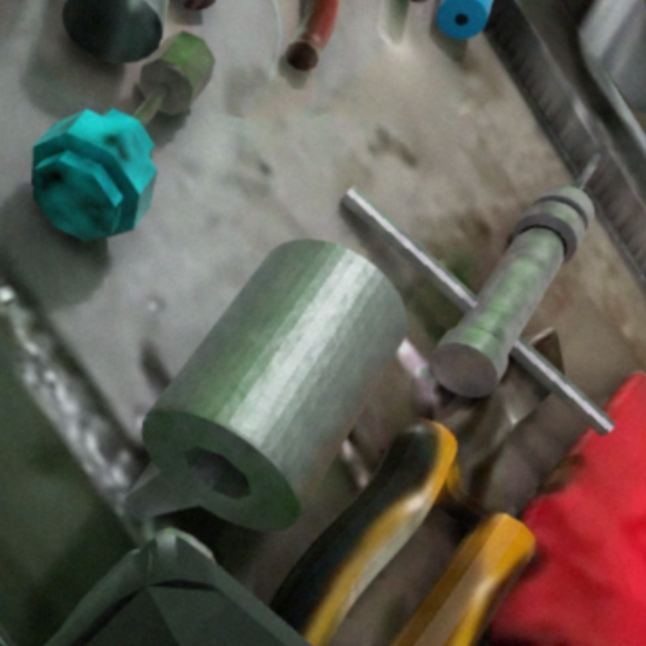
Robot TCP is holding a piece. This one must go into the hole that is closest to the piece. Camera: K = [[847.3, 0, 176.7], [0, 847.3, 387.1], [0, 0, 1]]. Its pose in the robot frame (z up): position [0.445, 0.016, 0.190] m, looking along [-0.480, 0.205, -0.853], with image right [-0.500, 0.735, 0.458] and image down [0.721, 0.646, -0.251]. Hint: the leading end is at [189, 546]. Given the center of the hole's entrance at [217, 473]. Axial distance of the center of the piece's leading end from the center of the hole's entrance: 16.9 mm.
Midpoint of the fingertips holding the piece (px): [146, 605]
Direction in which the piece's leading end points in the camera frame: [0.52, -0.71, 0.47]
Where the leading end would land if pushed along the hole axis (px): [237, 474]

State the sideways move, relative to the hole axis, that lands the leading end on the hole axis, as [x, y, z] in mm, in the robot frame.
[-0.1, -1.5, -5.2]

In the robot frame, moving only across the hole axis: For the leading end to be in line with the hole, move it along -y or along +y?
-y

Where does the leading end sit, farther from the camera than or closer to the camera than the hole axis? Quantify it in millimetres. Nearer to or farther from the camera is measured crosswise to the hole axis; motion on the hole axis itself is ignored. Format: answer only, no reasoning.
Closer, 4.4 mm

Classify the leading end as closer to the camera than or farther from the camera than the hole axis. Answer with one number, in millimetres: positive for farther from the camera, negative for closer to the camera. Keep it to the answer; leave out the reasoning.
-4.4

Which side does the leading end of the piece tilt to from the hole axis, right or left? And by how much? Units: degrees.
Left, 1°

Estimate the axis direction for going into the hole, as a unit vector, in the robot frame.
[-1.00, 0.03, 0.00]

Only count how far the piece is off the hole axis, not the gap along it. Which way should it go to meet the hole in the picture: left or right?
Left

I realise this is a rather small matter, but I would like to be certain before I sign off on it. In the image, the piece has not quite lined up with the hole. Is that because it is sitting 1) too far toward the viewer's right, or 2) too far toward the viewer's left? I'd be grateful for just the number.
1
